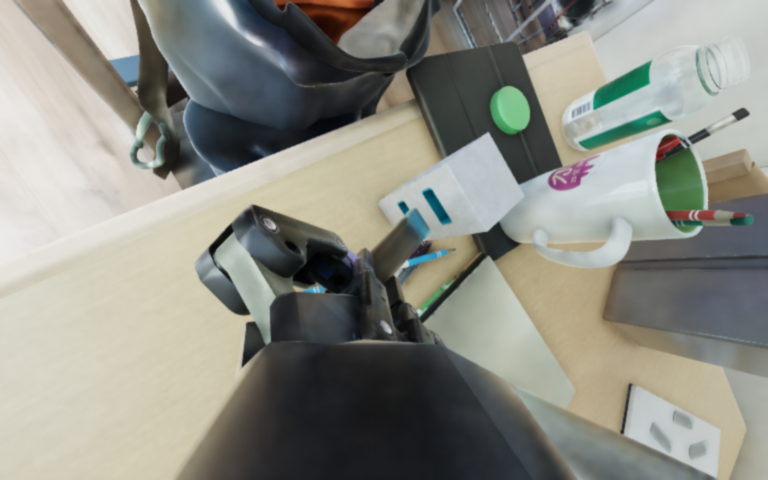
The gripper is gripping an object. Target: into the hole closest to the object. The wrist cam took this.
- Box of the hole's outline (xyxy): [422, 188, 451, 223]
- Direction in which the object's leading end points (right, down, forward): [0.64, -0.68, 0.37]
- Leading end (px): (421, 219)
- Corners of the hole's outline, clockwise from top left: (422, 192), (431, 188), (451, 221), (441, 223)
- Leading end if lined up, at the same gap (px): (421, 218)
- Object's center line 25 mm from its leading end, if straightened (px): (398, 238)
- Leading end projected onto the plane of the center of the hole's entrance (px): (436, 207)
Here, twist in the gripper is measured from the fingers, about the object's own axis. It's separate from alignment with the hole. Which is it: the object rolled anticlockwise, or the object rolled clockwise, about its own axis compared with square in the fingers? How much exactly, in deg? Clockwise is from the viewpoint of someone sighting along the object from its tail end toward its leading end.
Clockwise, 12°
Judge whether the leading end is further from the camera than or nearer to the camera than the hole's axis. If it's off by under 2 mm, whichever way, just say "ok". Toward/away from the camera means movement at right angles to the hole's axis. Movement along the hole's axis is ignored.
ok
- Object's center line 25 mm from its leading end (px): (401, 241)
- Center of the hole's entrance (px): (436, 206)
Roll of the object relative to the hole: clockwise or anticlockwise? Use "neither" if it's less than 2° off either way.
Clockwise
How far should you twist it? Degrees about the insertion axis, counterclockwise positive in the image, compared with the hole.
+11
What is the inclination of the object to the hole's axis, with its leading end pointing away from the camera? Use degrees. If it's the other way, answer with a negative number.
0
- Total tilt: 8°
